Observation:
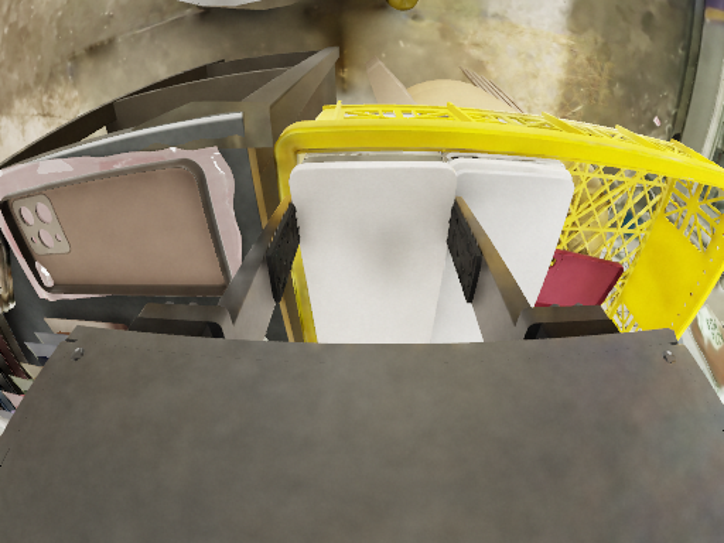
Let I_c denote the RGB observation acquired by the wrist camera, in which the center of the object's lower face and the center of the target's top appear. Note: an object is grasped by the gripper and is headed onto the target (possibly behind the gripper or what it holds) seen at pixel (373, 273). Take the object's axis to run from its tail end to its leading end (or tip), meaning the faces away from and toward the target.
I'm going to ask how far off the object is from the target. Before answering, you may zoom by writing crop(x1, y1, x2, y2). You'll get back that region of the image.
crop(240, 40, 690, 490)
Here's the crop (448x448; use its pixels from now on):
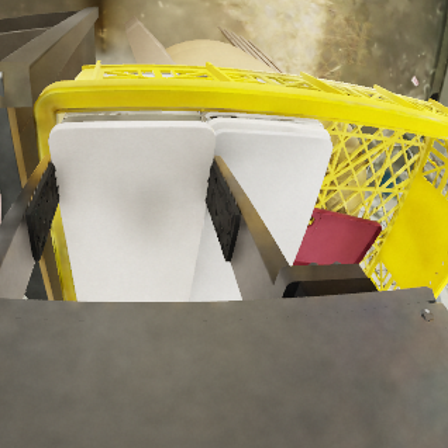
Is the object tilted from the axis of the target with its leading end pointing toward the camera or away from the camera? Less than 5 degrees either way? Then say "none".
none
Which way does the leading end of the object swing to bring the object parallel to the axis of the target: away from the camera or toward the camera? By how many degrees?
4 degrees away
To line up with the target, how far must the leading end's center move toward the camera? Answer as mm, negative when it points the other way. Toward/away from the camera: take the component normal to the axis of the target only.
-1.6
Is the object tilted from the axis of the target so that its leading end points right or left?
Right
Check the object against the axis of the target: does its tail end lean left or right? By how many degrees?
2 degrees left
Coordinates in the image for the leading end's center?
(132, 248)
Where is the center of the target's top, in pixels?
(132, 231)
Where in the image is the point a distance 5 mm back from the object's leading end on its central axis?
(132, 254)
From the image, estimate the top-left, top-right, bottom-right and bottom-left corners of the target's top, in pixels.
(58, 114), (205, 113), (179, 308), (83, 309)
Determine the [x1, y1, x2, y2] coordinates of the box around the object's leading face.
[47, 121, 215, 321]
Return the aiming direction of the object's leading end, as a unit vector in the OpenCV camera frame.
[0.02, -0.68, 0.73]
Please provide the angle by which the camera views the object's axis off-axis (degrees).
46
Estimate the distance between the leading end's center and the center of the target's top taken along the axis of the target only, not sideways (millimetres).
16.9
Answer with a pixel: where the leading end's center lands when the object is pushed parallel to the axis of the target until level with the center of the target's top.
(131, 229)
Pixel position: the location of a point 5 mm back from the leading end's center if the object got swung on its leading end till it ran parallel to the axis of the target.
(133, 254)
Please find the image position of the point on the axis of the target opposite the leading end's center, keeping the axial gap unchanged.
(133, 250)
